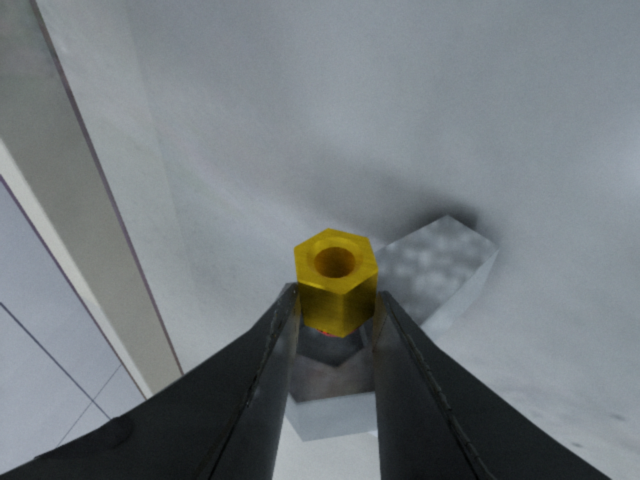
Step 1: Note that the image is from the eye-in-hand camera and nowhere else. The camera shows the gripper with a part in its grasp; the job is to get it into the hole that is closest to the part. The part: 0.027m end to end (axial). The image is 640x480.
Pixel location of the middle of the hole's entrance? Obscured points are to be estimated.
[329, 329]

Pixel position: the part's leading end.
[336, 312]

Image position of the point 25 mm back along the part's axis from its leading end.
[334, 262]

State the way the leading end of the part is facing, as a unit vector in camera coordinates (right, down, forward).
[0.05, 0.71, 0.71]

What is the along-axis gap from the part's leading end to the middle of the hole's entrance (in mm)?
7.3 mm

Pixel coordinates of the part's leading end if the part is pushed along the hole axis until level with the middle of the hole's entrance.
[336, 325]

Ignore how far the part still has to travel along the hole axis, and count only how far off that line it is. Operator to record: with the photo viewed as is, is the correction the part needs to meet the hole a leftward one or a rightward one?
Leftward

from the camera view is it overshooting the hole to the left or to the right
to the right

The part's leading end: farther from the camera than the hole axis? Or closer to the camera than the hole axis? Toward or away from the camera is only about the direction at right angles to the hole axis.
farther

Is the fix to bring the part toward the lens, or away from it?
Toward the lens, 1.9 mm.

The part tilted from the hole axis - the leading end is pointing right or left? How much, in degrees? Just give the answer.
right, 1°
